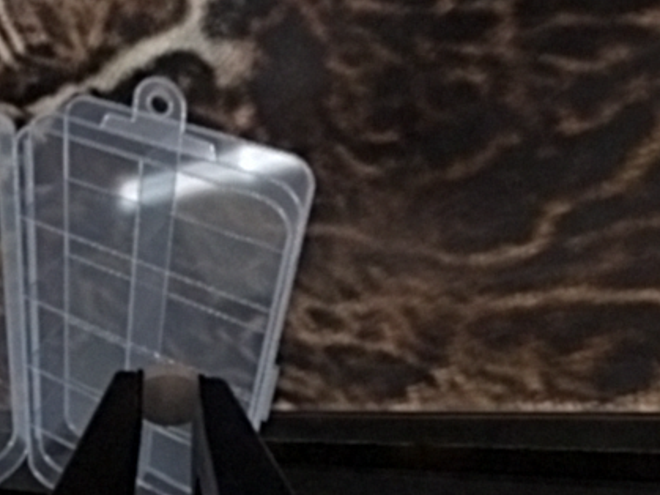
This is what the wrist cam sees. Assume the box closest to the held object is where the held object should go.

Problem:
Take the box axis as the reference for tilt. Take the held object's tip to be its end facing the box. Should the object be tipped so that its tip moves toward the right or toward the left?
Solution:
Its tip should move toward the right.
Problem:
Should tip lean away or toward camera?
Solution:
toward
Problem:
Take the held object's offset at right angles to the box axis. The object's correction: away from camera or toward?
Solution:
Away from the camera.
